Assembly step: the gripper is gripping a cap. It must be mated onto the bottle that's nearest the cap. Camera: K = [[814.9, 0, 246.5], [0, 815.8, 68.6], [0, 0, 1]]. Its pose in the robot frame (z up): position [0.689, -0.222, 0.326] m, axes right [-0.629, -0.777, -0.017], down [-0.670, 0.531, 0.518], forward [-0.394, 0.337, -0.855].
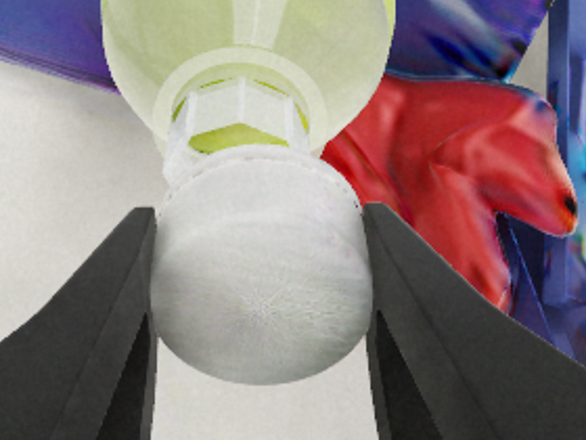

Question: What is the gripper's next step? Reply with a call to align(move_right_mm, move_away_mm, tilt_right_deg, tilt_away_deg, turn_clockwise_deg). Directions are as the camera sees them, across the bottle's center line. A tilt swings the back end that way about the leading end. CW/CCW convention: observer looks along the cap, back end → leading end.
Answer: align(-3.8, 2.0, 0, 4, 0)

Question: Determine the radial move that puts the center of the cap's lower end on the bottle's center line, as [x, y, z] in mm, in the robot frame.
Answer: [0.9, 4.2, 0.0]

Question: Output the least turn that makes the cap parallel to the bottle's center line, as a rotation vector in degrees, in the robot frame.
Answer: [-3, -3, 0]

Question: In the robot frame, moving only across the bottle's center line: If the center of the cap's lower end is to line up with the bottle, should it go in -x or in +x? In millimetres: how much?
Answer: +x, 1 mm

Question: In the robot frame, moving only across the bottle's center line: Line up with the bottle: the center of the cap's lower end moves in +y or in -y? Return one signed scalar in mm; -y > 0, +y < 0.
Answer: -4

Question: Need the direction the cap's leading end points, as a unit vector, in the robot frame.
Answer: [-0.05, 0.05, -1.00]

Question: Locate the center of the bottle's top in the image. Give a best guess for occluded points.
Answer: x=237, y=176

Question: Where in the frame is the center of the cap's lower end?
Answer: x=260, y=231

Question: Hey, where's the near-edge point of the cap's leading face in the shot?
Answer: x=263, y=143

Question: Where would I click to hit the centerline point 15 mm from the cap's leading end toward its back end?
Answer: x=261, y=303

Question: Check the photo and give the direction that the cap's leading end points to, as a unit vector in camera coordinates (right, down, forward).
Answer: [0.01, -0.46, 0.89]

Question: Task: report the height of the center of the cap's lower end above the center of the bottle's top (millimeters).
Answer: 15 mm

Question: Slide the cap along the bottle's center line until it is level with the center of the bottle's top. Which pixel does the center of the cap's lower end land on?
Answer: x=260, y=167

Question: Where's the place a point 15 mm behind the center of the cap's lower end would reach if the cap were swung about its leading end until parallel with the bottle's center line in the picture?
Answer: x=260, y=309
